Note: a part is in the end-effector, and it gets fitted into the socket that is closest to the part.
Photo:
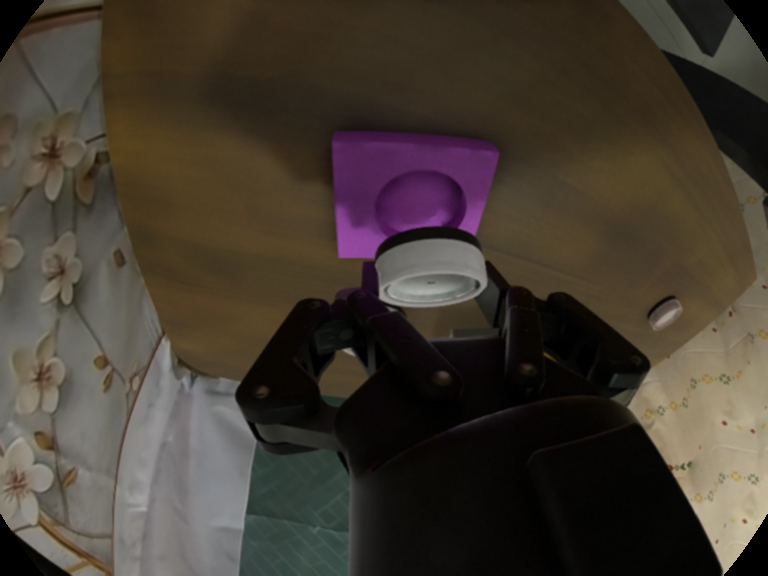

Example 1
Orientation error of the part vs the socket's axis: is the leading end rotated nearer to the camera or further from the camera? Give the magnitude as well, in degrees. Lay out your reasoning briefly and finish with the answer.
Leading end at (428, 252)
20 mm back along its center line: (431, 286)
If it were straight, that would be at (433, 279)
The difference has a component of 8.8 px further from the camera
At about 1.26 px/mm, that's 8.8 / 1.26 = 7.0 mm
Its tail end leans asin(7.0 / 20) = 20° that way, so its leading end points nearer to the camera
=> 20° nearer
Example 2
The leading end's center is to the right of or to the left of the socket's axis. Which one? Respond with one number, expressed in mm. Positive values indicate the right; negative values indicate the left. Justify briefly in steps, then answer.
Leading end at (428, 252), socket at (420, 211)
Gap along the axis ≈ 40.4 mm
Pushed straight in, it lands at (419, 209)
Its miss has a component of 0.7 px to the left
Scale that way ≈ 1.54 px/mm
Offset = 0.7 / 1.54 = 0.5 mm
=> -0.5
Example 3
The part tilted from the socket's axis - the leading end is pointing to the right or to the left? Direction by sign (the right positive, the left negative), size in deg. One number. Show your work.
Leading end at (428, 252)
20 mm back along its center line: (431, 286)
If it were straight, that would be at (433, 279)
The difference has a component of 3.2 px to the left
At about 1.94 px/mm, that's 3.2 / 1.94 = 1.6 mm
Its tail end leans asin(1.6 / 20) = 5° that way, so its leading end points to the right
=> 5
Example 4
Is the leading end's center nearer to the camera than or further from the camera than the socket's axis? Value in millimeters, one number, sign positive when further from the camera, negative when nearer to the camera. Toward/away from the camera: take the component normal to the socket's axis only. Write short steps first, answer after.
Leading end at (428, 252), socket at (420, 211)
Gap along the axis ≈ 40.4 mm
Pushed straight in, it lands at (419, 209)
Its miss has a component of 1.2 px nearer to the camera
Scale that way ≈ 1.24 px/mm
Offset = 1.2 / 1.24 = 1.0 mm
=> -1.0
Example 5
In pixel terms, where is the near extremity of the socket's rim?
(412, 170)
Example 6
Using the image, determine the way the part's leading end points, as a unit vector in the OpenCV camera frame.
[-0.03, -0.94, 0.33]
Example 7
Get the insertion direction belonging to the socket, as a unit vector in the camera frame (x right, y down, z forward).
[-0.03, -0.76, 0.65]
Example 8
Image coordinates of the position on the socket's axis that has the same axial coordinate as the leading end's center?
(429, 253)
